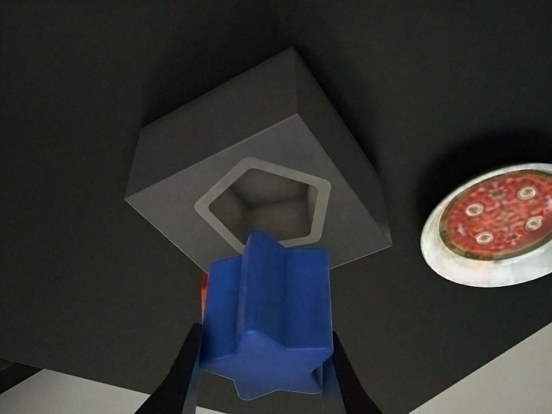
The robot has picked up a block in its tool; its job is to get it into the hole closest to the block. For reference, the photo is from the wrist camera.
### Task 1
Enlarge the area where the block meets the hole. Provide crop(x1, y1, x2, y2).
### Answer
crop(160, 110, 440, 390)
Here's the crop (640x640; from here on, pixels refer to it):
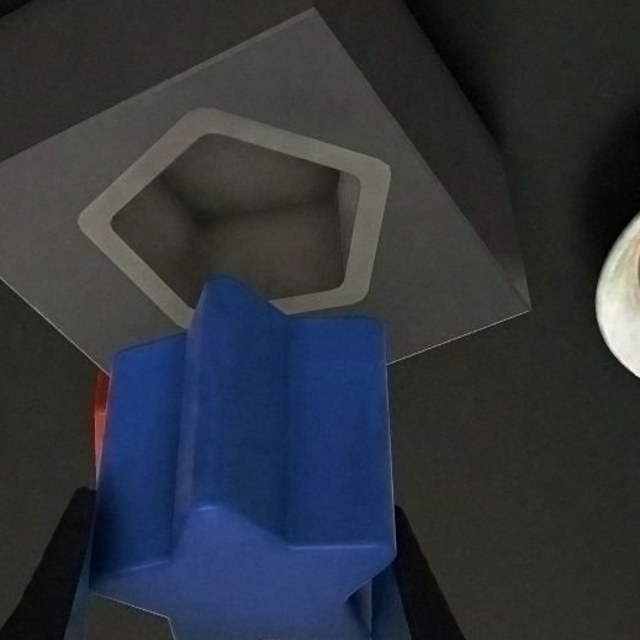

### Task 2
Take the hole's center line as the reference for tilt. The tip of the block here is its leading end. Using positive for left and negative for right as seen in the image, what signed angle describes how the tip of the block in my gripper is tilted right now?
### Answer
-2°

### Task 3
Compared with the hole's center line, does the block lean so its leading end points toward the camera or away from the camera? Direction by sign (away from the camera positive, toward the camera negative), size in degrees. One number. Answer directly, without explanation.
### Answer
0
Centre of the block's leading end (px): [255, 365]
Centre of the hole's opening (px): [242, 229]
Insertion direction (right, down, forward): [-0.01, -0.71, 0.70]
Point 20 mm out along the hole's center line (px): [242, 317]
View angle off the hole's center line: 46 degrees
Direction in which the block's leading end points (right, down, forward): [0.02, -0.71, 0.70]
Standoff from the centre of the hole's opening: 30.0 mm
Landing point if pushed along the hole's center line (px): [254, 229]
